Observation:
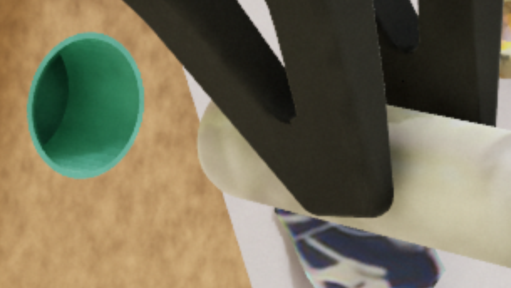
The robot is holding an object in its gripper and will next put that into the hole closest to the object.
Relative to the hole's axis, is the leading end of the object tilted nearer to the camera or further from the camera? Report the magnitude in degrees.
0.7 degrees nearer

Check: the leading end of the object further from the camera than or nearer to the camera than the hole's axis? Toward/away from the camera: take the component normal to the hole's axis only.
further

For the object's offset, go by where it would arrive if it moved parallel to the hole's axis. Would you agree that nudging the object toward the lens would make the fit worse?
No

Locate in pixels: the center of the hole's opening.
(86, 105)

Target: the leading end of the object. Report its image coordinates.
(233, 134)

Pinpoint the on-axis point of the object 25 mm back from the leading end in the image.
(359, 163)

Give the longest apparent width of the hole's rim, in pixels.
135

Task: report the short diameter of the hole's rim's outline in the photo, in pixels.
106

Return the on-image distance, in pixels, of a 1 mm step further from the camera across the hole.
5.6

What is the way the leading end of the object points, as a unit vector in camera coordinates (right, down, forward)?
[-0.59, -0.13, 0.80]

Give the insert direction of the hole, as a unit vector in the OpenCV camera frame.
[-0.59, -0.09, 0.80]

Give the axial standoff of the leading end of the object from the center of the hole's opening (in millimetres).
26.8

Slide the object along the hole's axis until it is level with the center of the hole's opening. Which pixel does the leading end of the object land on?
(110, 112)

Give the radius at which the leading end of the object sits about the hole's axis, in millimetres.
4.6
